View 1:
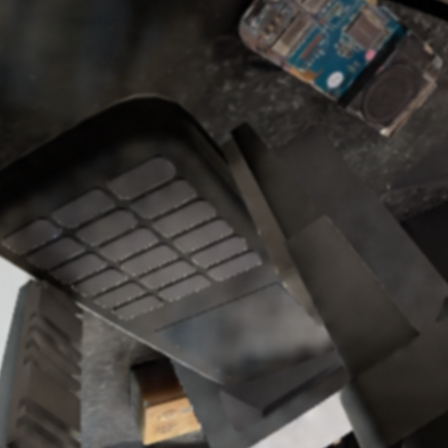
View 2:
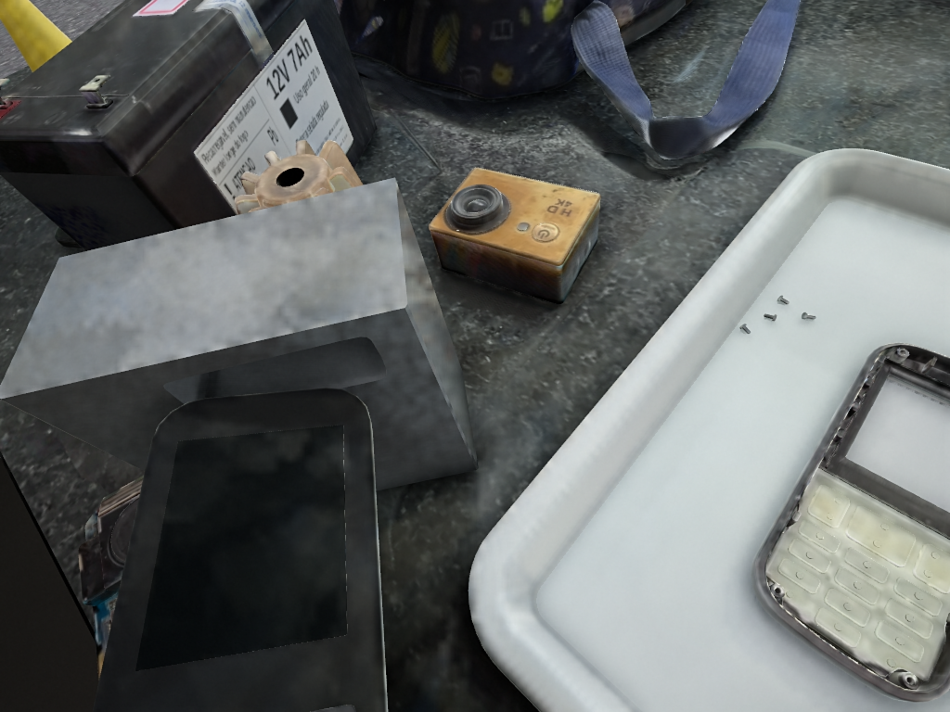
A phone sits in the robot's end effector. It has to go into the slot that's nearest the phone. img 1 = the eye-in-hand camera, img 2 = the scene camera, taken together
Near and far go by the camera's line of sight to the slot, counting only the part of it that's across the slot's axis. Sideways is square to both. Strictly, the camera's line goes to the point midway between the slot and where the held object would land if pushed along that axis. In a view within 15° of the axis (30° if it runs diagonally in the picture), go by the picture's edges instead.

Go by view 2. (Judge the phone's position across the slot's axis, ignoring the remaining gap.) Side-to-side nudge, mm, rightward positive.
1 mm

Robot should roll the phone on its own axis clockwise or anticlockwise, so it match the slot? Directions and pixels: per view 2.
anticlockwise

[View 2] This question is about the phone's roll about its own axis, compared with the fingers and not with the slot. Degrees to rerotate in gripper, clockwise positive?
-14°

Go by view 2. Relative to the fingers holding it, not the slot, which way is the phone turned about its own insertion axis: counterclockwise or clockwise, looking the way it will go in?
Clockwise

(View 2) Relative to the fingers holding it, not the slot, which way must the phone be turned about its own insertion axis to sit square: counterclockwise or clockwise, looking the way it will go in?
Counterclockwise

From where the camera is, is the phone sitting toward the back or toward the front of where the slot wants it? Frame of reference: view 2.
back

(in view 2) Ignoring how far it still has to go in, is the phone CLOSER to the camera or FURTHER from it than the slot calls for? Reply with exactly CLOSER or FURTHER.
FURTHER

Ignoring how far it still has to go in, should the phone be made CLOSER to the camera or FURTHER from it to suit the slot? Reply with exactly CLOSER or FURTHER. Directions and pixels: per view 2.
CLOSER
